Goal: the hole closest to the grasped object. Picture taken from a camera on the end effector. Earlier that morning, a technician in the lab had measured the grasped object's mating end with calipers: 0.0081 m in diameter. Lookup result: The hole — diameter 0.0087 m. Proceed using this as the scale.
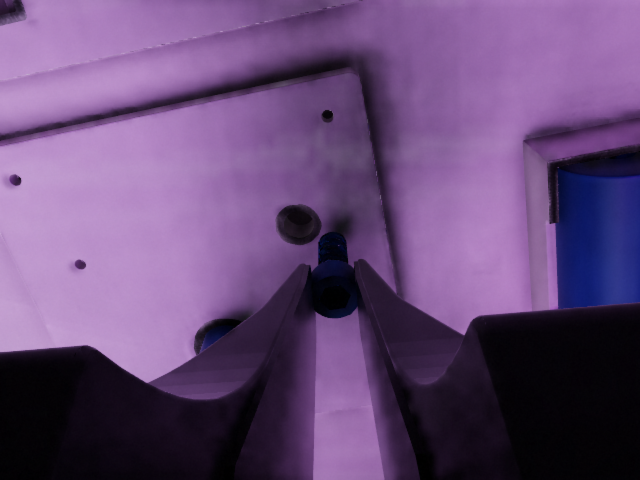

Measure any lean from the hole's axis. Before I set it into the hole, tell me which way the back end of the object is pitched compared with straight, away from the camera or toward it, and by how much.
Away from the camera by 2°
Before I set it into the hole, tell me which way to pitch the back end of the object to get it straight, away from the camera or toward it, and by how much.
Toward the camera by 2°
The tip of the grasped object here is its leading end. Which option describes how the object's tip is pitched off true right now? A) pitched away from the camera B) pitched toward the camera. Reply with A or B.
B
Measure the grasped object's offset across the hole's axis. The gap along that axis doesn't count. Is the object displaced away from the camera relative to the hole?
Yes
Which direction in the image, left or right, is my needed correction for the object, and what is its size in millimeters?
Left, 10 mm
